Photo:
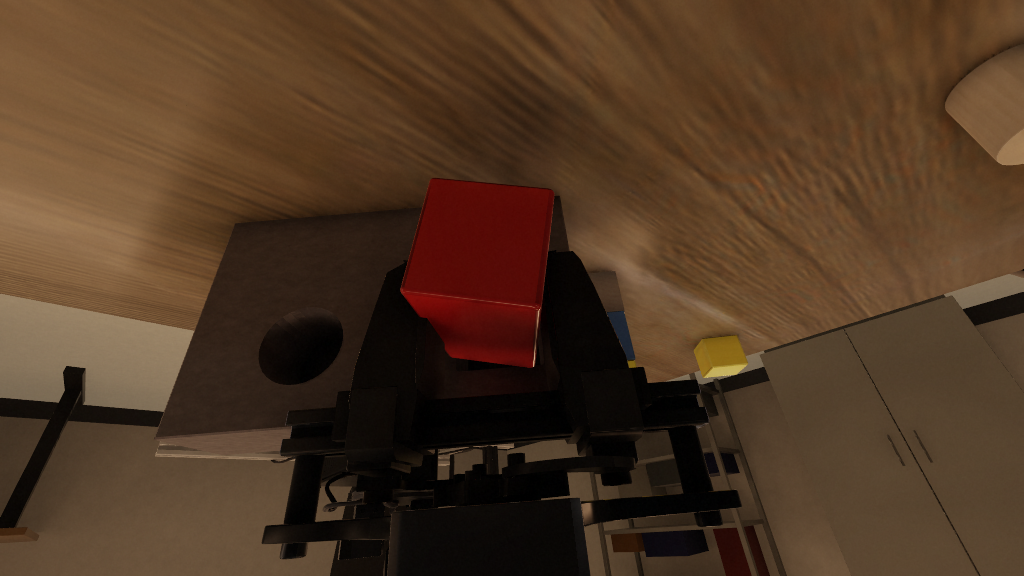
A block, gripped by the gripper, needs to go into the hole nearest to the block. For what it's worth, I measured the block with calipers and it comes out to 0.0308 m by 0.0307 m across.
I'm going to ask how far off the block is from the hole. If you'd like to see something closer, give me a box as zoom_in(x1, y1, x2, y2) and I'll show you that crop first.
zoom_in(320, 150, 650, 480)
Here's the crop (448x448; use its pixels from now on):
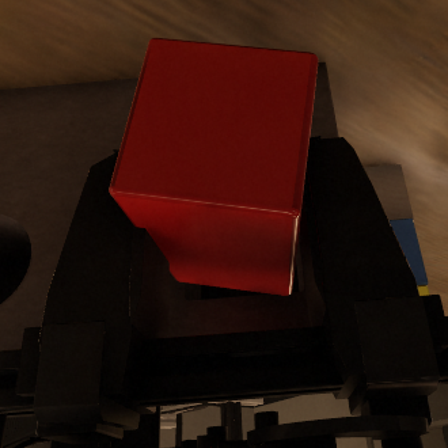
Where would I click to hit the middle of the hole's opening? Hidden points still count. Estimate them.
[241, 241]
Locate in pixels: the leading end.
[241, 233]
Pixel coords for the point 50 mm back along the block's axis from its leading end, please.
[223, 148]
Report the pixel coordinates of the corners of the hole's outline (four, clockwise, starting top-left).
[185, 196], [293, 187], [305, 291], [184, 301]
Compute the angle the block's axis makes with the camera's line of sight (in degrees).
19°
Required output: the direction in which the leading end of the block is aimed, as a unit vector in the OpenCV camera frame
[0.03, 0.39, 0.92]
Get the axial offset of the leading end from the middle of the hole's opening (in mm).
6.0 mm
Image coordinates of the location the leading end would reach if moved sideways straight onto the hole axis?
[240, 231]
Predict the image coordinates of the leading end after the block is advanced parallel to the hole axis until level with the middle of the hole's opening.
[243, 242]
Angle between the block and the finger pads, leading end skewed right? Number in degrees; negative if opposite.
0
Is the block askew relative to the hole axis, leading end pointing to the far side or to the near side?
Far side
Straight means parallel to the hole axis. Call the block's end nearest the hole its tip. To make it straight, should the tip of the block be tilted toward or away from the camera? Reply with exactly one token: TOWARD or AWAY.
TOWARD
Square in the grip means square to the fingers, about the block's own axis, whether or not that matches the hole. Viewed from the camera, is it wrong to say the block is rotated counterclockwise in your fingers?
Yes
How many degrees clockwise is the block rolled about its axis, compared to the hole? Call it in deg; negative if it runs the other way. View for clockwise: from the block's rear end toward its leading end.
12
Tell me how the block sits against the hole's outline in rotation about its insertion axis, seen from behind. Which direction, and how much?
Clockwise, 12 degrees
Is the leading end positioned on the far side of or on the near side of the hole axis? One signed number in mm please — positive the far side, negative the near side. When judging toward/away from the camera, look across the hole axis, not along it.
-0.5
